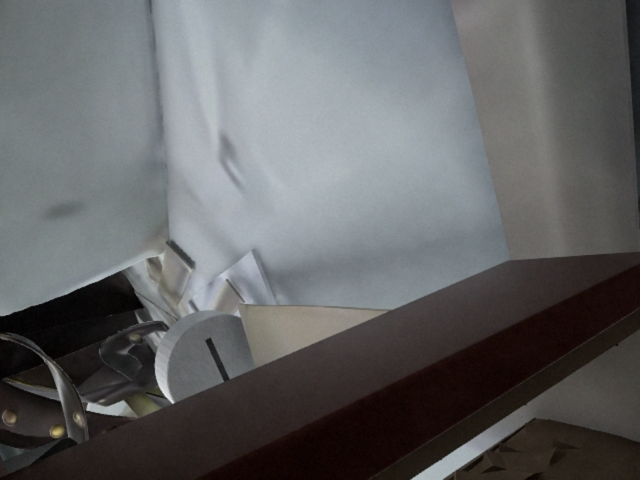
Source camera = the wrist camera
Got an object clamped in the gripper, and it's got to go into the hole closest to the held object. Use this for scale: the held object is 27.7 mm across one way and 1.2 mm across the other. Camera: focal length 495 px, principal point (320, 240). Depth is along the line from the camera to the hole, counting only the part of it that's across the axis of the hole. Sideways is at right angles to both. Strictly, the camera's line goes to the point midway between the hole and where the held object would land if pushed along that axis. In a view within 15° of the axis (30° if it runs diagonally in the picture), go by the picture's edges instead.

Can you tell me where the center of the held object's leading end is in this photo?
(247, 335)
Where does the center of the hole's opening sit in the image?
(221, 368)
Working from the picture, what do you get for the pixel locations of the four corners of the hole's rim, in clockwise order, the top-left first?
(205, 340), (210, 337), (237, 396), (232, 399)
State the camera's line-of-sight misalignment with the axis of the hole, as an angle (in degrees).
23.2
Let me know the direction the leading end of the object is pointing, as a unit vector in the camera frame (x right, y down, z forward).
[-0.40, 0.12, 0.91]
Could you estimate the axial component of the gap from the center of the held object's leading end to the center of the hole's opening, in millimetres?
10
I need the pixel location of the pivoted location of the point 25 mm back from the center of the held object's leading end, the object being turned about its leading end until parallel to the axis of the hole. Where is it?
(273, 343)
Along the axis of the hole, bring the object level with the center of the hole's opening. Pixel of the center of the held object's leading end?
(237, 331)
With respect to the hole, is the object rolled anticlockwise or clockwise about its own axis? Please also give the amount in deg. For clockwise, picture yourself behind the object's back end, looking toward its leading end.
9.0° clockwise
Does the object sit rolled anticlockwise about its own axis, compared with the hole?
no
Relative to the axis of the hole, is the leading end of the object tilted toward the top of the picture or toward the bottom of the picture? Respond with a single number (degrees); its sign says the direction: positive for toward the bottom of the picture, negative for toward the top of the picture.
+1.1
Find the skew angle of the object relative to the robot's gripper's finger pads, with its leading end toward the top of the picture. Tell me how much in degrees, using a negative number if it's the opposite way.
-0.4
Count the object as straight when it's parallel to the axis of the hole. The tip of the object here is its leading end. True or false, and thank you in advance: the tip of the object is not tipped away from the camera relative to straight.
False
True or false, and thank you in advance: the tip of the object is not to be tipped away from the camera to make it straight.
True
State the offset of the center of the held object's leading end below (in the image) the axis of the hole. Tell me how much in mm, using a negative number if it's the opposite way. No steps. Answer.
-17
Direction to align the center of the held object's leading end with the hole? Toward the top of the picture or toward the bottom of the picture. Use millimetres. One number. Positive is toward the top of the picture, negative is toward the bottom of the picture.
-17
